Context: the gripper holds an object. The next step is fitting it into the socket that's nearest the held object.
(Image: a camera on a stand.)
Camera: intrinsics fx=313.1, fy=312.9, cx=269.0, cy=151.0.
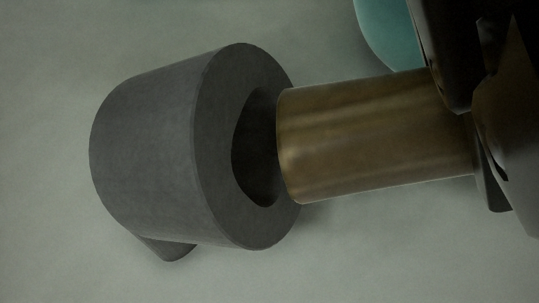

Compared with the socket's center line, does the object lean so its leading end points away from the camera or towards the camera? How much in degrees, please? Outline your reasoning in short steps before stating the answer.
If it were straight, the object would be seen about 61° from end-on
It's seen about 79° from end-on
Its rear end leans 79 - 61 = 18° away from the camera, so its leading end points towards the camera
So: towards, 18°

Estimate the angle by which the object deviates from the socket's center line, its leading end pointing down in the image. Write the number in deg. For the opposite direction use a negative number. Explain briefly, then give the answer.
Leading end at (287, 146)
30 mm back along its center line: (394, 127)
If it were straight, that would be at (395, 136)
The difference has a component of 9.2 px up in the image
At about 3.9 px/mm, that's 9.2 / 3.9 = 2.4 mm
Its rear end leans asin(2.4 / 30) = 5° that way, so its leading end points down in the image
So: +5

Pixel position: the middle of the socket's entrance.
(266, 145)

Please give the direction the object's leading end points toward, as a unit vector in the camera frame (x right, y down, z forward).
[-0.95, 0.17, 0.25]

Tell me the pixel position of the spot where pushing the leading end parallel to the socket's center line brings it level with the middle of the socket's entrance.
(269, 147)

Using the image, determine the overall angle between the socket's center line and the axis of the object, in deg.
18°
